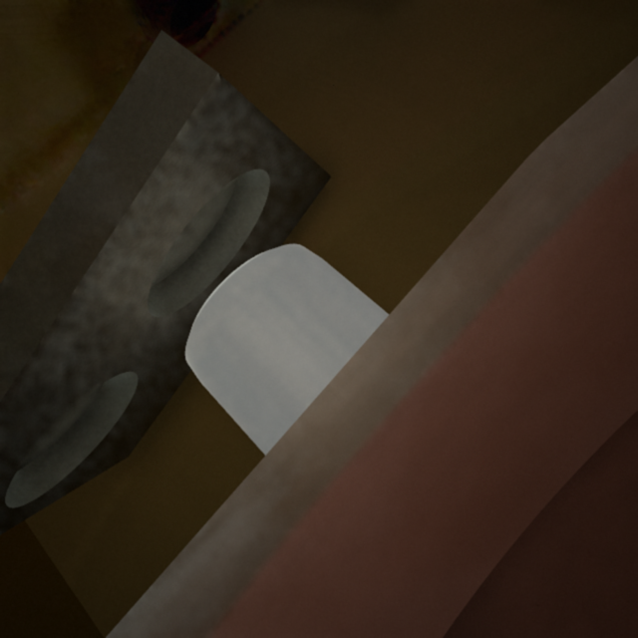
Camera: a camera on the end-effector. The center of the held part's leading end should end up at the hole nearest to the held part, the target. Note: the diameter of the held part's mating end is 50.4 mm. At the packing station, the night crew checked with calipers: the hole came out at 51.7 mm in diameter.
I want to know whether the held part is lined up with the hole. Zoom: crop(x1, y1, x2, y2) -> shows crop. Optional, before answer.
crop(60, 100, 380, 420)
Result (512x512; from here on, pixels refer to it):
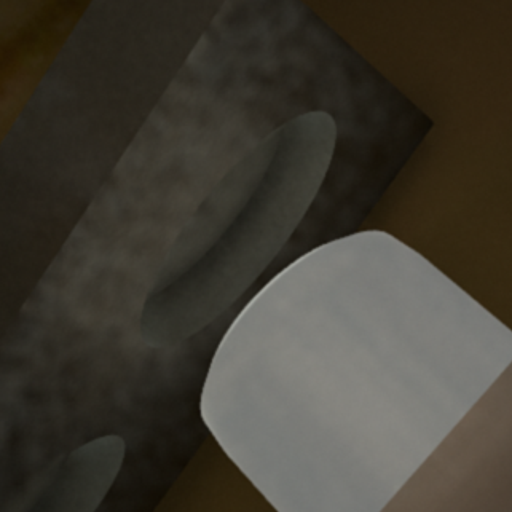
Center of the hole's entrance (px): [243, 233]
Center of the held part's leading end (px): [294, 323]
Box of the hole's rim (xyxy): [140, 110, 335, 348]
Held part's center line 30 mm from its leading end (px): [406, 432]
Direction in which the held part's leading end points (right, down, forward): [-0.70, -0.65, 0.30]
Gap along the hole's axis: 15.3 mm
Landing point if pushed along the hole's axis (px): [231, 274]
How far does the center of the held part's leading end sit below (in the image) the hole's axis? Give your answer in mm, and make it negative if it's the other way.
+7.2
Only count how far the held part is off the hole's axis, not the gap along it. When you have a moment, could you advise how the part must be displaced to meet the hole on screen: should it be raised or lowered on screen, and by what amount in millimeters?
Raised, 7.2 mm
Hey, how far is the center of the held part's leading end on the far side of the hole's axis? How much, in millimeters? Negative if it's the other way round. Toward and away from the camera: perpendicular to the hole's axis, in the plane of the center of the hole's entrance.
+9.8
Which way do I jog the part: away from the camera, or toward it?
toward
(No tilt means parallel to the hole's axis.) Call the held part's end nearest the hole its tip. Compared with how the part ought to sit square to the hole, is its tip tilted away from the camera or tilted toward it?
Away from the camera
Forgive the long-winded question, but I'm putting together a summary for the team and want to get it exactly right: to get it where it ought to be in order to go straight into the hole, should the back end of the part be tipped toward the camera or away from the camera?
Away
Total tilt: 12.6 degrees
